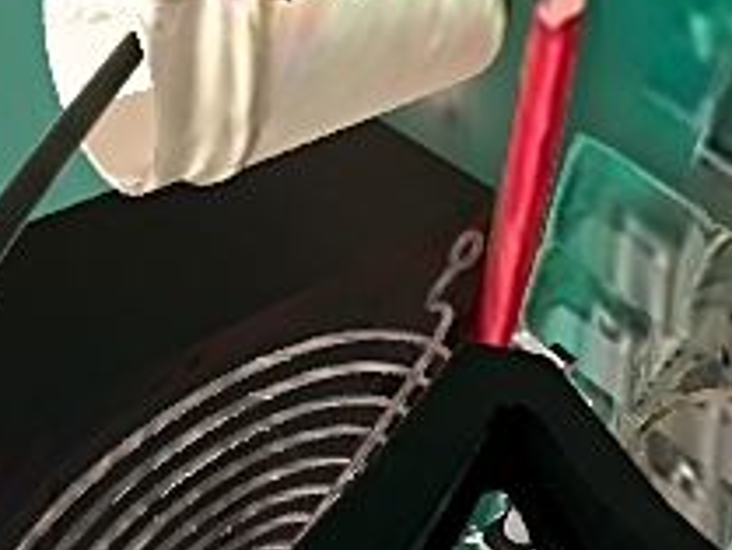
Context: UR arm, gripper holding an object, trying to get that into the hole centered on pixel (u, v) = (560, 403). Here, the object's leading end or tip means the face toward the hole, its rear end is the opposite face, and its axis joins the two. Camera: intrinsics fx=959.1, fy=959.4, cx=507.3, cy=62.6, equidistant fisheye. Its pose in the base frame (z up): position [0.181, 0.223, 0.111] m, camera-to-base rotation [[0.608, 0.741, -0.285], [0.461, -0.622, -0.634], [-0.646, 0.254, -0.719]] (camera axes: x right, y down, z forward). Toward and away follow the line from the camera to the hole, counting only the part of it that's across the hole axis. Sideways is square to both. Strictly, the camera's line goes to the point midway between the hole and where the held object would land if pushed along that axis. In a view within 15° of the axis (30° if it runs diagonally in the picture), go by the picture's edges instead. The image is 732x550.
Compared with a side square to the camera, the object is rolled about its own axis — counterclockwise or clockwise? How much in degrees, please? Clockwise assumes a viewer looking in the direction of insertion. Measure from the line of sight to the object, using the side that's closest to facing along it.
counterclockwise, 23 degrees
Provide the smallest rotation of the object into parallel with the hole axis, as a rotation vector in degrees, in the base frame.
[7, 3, 0]
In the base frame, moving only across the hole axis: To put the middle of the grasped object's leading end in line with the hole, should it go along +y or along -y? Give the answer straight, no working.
-y
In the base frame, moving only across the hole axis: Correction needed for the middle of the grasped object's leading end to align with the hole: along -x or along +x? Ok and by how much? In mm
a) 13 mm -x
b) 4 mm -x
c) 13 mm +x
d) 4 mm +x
d
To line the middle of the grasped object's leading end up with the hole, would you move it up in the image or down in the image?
down
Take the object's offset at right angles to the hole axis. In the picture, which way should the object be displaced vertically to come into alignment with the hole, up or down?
Down
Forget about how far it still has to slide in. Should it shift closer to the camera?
No
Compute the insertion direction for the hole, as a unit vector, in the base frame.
[0.00, 0.00, -1.00]
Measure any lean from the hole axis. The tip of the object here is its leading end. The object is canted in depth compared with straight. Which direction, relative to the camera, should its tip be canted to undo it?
Toward the camera
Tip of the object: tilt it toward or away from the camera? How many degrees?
Toward, 7°
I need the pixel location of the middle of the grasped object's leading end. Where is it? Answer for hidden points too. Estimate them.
(557, 372)
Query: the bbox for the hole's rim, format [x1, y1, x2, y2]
[497, 326, 630, 476]
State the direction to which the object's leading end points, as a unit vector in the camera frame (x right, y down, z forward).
[0.62, -0.13, 0.77]
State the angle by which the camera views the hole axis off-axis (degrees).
52 degrees
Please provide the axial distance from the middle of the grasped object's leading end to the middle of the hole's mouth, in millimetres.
4 mm
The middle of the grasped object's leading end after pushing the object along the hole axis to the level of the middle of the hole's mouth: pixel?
(571, 360)
